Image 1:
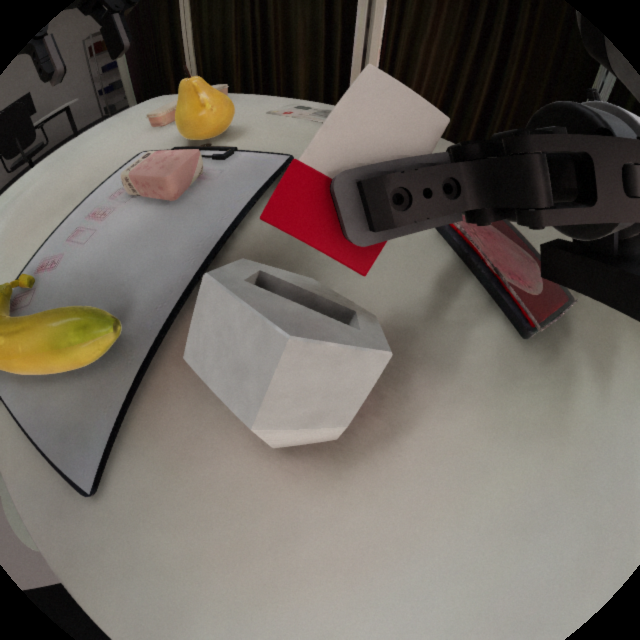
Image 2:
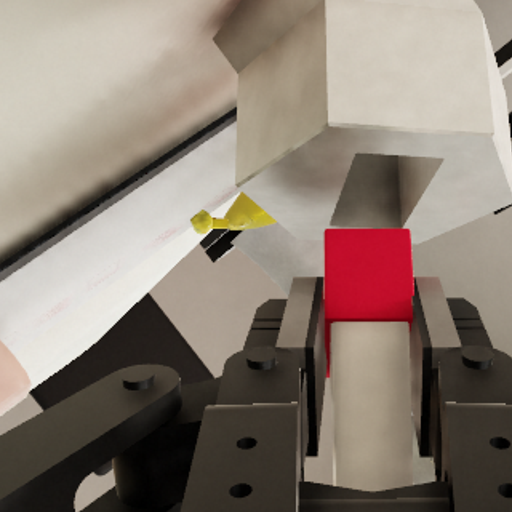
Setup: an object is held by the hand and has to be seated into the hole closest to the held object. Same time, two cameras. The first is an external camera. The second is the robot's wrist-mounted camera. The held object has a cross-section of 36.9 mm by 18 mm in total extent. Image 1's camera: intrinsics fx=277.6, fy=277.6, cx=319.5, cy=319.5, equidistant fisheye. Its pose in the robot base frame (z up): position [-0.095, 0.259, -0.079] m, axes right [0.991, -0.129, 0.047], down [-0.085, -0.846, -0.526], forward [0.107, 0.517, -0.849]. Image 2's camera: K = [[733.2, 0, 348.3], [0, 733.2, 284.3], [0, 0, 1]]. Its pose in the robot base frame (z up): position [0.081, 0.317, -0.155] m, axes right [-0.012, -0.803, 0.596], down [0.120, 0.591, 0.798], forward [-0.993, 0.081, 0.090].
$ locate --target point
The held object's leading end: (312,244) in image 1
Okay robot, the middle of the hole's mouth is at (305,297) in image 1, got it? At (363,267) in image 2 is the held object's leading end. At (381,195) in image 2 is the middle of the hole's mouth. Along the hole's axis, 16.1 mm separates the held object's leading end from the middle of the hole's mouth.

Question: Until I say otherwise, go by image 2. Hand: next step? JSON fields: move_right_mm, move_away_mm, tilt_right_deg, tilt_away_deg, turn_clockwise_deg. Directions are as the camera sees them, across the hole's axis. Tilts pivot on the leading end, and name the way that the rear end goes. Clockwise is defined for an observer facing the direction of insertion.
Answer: {"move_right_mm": 4.8, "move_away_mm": -3.9, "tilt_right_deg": 0, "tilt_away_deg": 7, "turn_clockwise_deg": 8}

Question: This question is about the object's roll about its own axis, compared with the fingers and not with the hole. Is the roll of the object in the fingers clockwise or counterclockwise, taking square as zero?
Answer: Clockwise
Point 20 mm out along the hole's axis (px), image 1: (330,240)
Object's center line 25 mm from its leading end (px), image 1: (350,180)
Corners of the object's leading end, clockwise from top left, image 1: (258,218), (265,217), (353,266), (365,277)
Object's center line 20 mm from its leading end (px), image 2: (365,349)
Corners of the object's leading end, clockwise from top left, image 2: (323,227), (410,227), (395,300), (324,300)
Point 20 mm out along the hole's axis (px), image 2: (385,276)
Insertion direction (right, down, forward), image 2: [-0.03, -0.95, 0.32]
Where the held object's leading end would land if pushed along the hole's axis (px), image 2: (360,203)
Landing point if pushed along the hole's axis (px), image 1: (293,288)

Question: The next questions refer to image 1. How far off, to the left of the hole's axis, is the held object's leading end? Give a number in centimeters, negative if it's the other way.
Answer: 0.48

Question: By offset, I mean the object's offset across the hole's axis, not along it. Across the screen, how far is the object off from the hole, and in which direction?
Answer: 4.8 mm to the left
